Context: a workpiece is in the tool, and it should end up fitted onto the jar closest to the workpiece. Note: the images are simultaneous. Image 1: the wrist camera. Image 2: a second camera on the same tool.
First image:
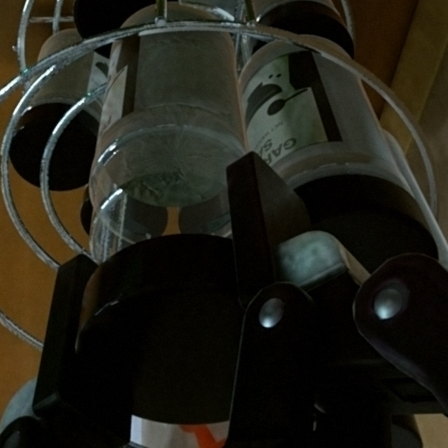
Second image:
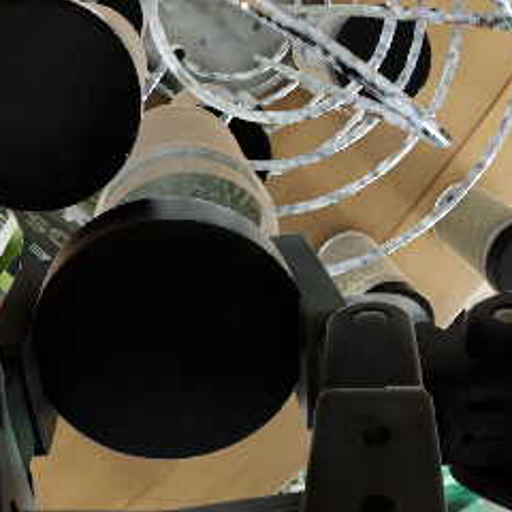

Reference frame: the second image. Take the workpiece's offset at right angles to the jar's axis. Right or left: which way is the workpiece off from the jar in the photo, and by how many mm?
Left, 4 mm

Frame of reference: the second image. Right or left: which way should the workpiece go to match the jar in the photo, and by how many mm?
Right, 4 mm
